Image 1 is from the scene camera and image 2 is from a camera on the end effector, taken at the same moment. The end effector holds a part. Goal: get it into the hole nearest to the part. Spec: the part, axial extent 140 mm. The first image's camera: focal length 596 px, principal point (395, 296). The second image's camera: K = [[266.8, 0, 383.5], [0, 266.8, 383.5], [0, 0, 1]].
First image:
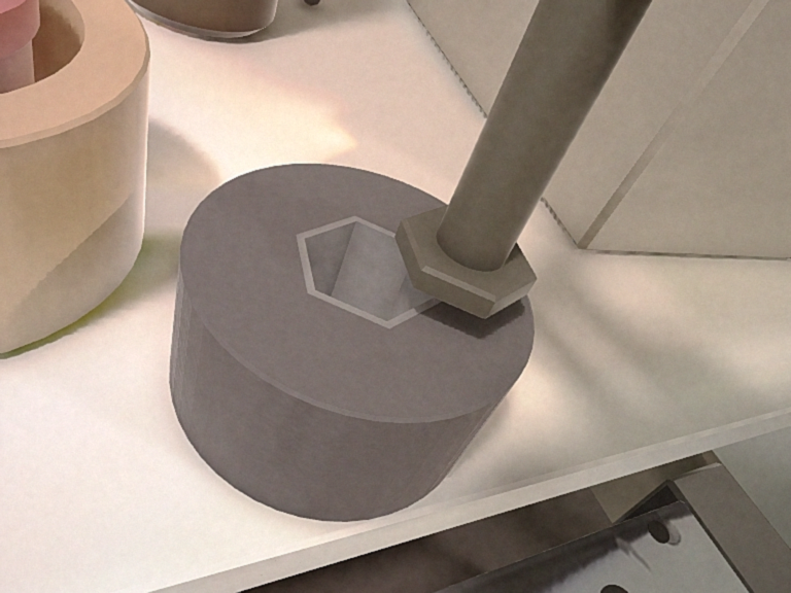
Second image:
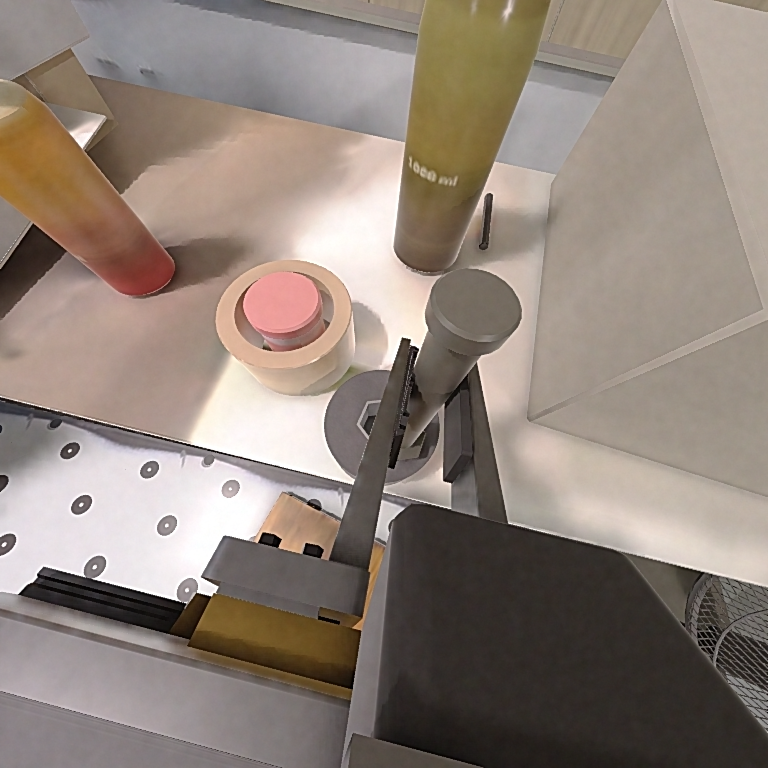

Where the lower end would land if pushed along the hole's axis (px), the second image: (399, 441)
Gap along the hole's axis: 10.1 mm

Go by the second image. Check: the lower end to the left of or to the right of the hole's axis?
Right
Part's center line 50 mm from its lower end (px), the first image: (562, 67)
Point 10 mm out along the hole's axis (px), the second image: (383, 417)

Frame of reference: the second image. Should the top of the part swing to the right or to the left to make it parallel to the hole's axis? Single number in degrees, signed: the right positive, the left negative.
-1
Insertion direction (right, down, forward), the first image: [-0.30, 0.69, 0.66]
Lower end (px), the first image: (459, 268)

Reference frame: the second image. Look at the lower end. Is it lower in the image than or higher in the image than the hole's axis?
Lower
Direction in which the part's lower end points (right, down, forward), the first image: [-0.31, 0.70, 0.64]

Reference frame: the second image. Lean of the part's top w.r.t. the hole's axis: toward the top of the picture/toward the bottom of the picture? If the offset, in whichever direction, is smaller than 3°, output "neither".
neither

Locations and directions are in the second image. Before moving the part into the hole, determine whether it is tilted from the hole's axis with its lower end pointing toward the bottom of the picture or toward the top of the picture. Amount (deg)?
Down, 1°
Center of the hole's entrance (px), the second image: (382, 421)
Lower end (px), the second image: (401, 438)
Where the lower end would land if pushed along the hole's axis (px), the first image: (444, 298)
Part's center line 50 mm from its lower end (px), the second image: (414, 416)
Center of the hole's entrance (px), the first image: (370, 267)
